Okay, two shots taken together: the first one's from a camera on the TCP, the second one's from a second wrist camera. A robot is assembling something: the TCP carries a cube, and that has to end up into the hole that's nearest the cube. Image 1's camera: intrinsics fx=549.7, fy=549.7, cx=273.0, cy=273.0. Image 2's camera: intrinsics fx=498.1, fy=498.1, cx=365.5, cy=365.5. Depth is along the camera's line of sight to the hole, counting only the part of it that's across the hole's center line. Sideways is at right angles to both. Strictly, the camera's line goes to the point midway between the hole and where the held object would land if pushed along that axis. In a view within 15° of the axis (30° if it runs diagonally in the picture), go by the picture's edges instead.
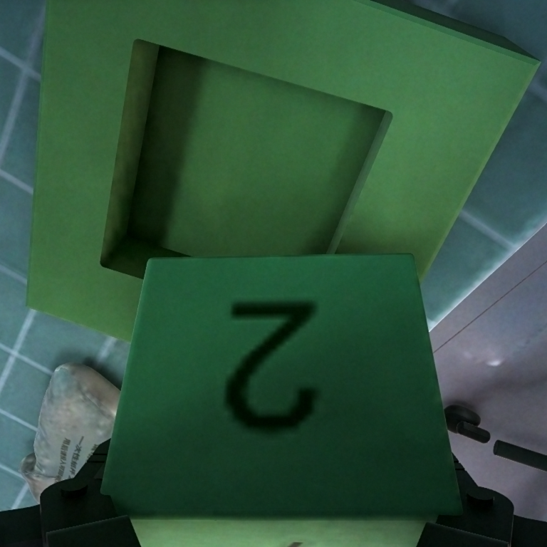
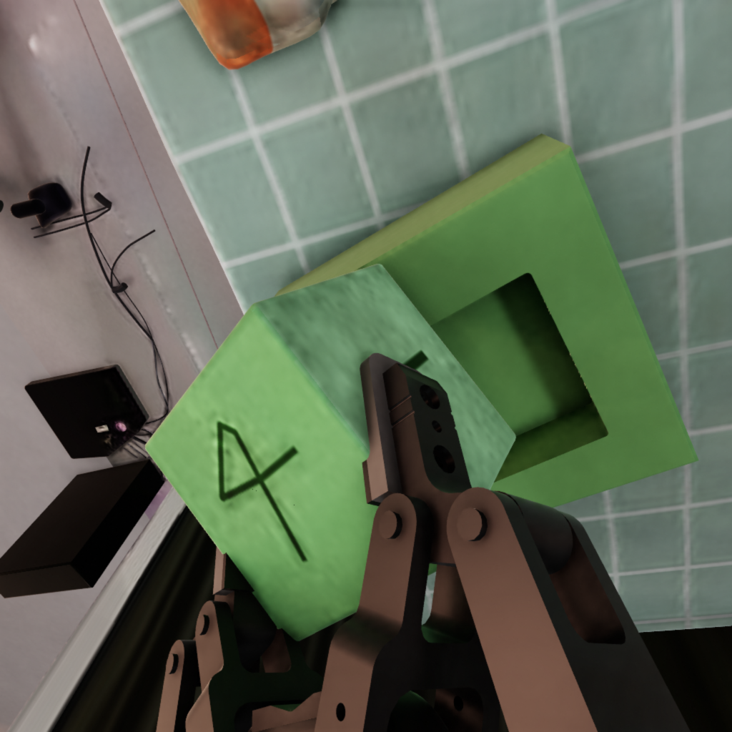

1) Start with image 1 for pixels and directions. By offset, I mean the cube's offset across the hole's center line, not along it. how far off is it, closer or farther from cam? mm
farther, 26 mm
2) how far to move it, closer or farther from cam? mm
closer, 26 mm
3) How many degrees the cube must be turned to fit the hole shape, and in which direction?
14° clockwise
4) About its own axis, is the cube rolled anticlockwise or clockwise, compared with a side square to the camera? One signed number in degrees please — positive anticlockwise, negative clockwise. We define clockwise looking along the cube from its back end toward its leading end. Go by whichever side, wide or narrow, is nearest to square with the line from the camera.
-1
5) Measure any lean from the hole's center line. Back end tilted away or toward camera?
away
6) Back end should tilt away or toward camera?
toward
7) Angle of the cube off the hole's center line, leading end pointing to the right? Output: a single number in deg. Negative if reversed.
-15
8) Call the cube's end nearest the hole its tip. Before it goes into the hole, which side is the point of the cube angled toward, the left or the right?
It's angled toward the left.
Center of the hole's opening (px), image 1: [229, 198]
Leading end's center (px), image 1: [277, 329]
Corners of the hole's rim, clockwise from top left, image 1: [136, 22], [394, 114], [300, 335], [99, 264]
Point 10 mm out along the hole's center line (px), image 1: [221, 211]
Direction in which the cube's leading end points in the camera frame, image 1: [0.02, -0.78, 0.62]
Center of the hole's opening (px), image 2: [482, 402]
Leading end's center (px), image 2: [383, 403]
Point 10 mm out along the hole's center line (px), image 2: [484, 417]
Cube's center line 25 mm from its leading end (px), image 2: [348, 433]
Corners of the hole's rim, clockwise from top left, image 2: [349, 362], [530, 271], [613, 441], [446, 501]
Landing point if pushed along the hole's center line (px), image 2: [387, 377]
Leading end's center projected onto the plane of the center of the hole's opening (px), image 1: [285, 296]
